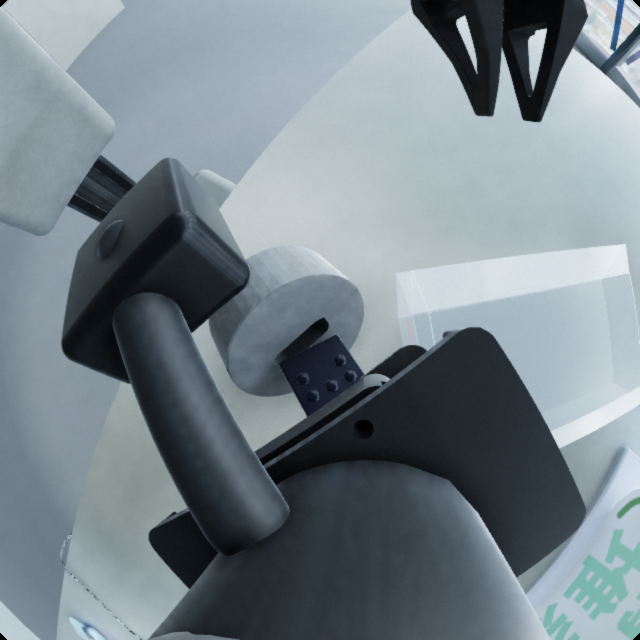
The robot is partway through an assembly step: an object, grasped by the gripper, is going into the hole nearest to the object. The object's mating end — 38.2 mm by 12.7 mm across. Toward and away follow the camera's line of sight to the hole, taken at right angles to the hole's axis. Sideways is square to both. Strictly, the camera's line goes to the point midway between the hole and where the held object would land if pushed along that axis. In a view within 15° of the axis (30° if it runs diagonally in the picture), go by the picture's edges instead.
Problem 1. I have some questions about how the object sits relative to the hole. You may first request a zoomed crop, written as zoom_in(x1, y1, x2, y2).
zoom_in(250, 280, 360, 390)
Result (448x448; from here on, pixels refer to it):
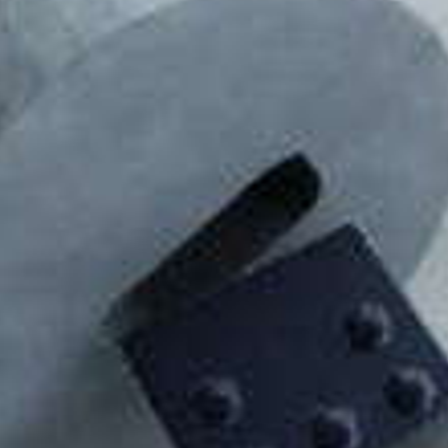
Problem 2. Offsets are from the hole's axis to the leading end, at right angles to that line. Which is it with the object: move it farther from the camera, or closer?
Move it closer to the camera, 3 mm.
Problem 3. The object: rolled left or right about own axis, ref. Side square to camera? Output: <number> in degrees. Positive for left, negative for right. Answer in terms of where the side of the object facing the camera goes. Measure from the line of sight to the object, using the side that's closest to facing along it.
-10.6
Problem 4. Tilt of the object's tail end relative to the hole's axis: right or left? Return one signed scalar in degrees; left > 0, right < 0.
5.6
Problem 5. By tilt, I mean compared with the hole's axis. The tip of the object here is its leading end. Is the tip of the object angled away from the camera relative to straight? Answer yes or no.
no
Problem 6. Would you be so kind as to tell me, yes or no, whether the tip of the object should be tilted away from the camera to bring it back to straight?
Yes
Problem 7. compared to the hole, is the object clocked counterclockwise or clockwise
clockwise
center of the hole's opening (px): (211, 259)
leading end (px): (238, 290)
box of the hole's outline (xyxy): [93, 152, 320, 354]
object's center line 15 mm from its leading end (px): (289, 374)
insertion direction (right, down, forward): [-0.51, -0.58, 0.63]
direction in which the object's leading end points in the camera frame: [-0.48, -0.73, 0.49]
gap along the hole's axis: 5 mm
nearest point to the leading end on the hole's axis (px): (228, 281)
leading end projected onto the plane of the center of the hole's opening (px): (221, 268)
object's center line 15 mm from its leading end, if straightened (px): (292, 360)
